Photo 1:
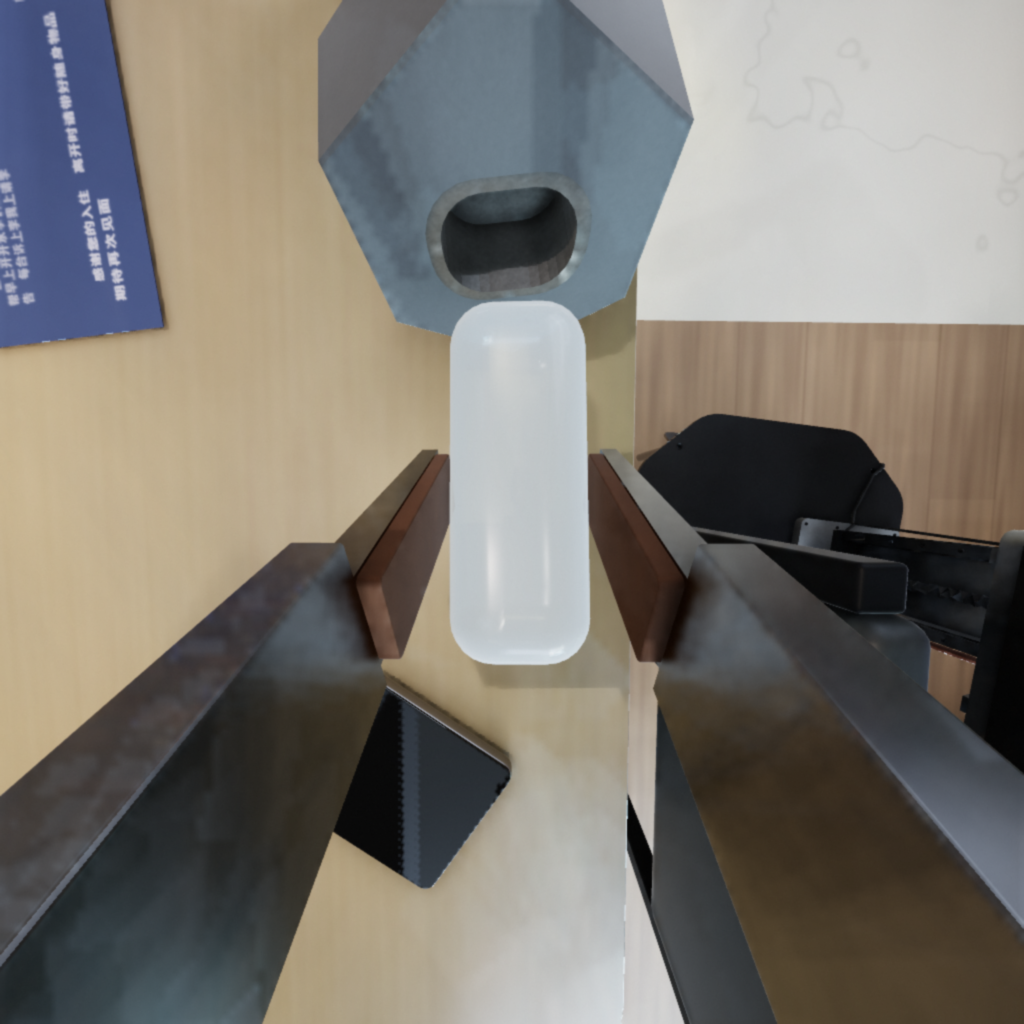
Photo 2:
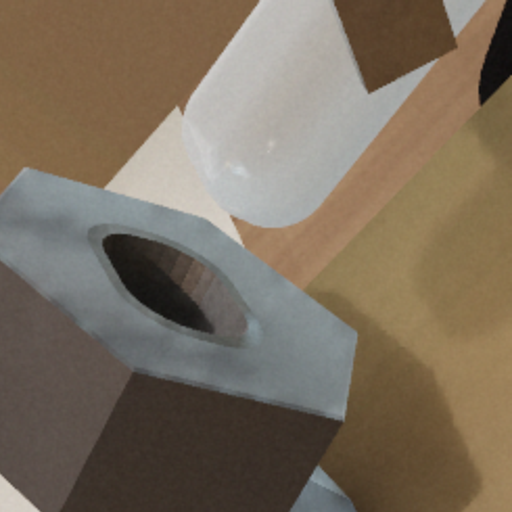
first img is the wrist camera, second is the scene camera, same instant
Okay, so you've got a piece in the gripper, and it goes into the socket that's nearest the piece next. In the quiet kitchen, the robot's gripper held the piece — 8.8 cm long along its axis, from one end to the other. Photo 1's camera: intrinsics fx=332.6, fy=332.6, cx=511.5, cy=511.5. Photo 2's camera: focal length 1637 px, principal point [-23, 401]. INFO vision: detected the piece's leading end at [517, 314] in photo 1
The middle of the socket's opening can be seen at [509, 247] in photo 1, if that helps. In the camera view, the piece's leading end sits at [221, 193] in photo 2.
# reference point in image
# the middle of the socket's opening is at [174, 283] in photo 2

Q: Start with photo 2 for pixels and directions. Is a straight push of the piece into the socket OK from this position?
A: Not yet. Tilt the piece's back end 10° left, pivoting on its leading end. Then push it straight in.
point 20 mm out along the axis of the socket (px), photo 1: [517, 311]
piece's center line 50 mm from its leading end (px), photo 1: [518, 506]
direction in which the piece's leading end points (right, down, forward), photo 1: [-0.01, -1.00, 0.04]
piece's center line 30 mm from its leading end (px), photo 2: [319, 66]
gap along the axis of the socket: 20.8 mm
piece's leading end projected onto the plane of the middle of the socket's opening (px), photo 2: [174, 283]
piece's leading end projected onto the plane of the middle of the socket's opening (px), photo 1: [508, 247]
